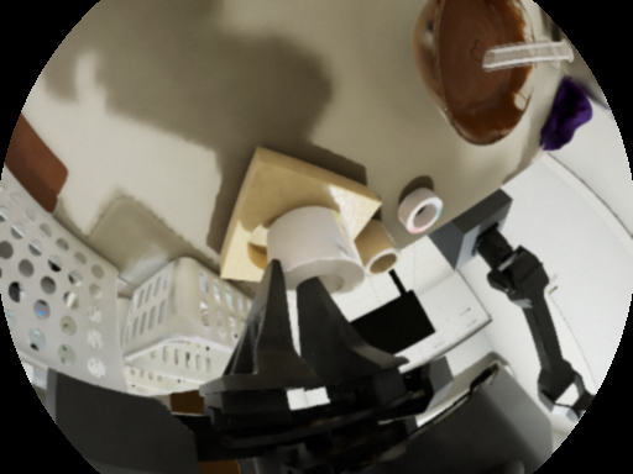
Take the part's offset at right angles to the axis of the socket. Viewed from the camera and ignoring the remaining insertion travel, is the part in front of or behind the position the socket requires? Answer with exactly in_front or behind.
in_front
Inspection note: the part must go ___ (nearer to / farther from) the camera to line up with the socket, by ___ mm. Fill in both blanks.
Farther from, 5.9 mm
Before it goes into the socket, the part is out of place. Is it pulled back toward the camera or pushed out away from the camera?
Pulled back
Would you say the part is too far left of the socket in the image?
No
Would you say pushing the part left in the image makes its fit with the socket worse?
No
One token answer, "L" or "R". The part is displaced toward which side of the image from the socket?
R
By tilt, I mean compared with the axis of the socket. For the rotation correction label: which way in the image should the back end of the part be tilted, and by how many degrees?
Right, 6°
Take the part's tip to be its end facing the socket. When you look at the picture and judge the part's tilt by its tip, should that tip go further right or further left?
The tip should go further left.
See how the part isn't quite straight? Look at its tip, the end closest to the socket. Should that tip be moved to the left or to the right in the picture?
Left
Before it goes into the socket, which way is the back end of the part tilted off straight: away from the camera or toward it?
The back end is tilted 2° away from the camera.
